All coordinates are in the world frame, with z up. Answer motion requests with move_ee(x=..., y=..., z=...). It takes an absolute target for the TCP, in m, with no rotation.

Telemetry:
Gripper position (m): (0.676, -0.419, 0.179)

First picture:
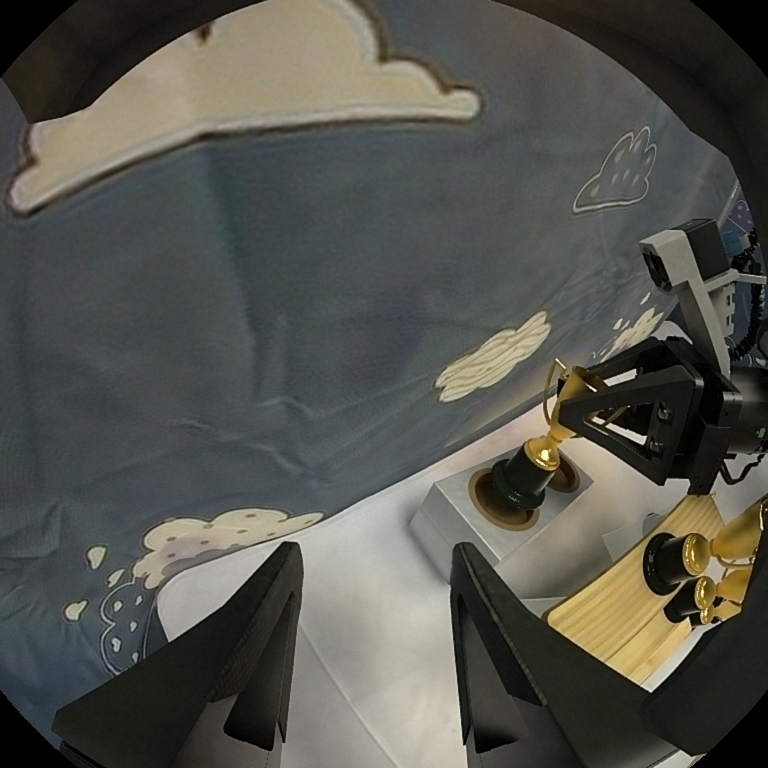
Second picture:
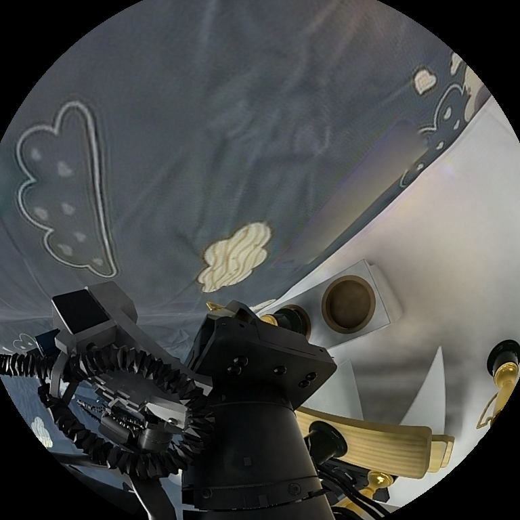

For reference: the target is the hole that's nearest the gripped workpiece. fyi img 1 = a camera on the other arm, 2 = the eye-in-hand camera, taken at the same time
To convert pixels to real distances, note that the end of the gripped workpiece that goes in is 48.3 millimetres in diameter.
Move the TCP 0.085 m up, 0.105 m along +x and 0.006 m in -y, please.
move_ee(x=0.781, y=-0.425, z=0.264)
